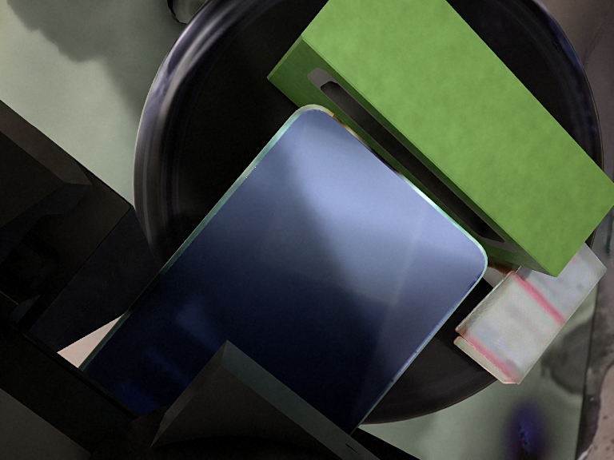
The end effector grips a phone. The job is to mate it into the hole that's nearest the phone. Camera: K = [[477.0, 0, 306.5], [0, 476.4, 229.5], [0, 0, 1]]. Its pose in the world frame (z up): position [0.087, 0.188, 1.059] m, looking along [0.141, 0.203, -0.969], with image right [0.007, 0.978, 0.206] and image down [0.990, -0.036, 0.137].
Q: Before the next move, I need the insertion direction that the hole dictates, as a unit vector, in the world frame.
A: [-0.76, 0.65, 0.00]

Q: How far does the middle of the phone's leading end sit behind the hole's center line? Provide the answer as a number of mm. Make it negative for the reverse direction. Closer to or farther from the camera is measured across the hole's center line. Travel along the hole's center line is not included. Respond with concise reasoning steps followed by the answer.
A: Leading end at (402, 178), hole at (414, 166)
Gap along the axis ≈ 9.3 mm
Pushed straight in, it lands at (420, 157)
Its miss has a component of 11.1 px toward the viewer
Scale that way ≈ 0.79 px/mm
Offset = 11.1 / 0.79 = 14.1 mm
So: -14.1

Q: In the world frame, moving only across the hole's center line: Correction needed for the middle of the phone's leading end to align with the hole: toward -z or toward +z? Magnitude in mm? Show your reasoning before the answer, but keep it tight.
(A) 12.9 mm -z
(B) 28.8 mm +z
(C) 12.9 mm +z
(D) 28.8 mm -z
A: Move to the right ≈ 0.6 mm, along [0.61, 0.72, 0.33]
Move away from the viewer ≈ 13.9 mm, along [0.22, 0.25, -0.94]
z: 0.6 × 0.33 + 13.9 × -0.94 = -12.9 mm
So: A

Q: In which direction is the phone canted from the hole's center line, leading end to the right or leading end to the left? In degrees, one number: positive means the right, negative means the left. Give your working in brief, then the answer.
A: Leading end at (402, 178)
50 mm back along its center line: (306, 293)
If it were straight, that would be at (309, 295)
The difference has a component of 3.2 px to the left
At about 3.02 px/mm, that's 3.2 / 3.02 = 1.1 mm
Its rear end leans asin(1.1 / 50) = 1° that way, so its leading end points to the right
So: 1

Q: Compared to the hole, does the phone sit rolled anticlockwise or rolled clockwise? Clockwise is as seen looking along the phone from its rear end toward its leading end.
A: anticlockwise

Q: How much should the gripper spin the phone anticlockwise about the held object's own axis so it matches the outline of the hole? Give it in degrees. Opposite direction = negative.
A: -8

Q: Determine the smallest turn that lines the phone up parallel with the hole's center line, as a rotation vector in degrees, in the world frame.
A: [0, 0, 1]

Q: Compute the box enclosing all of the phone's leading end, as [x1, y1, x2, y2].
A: [315, 99, 491, 251]

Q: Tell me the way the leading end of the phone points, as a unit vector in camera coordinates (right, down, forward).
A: [0.64, -0.77, 0.02]

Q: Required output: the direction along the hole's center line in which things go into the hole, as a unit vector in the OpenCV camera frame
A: [0.63, -0.78, 0.02]

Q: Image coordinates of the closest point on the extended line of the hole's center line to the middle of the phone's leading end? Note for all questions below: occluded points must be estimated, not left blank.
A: (398, 186)
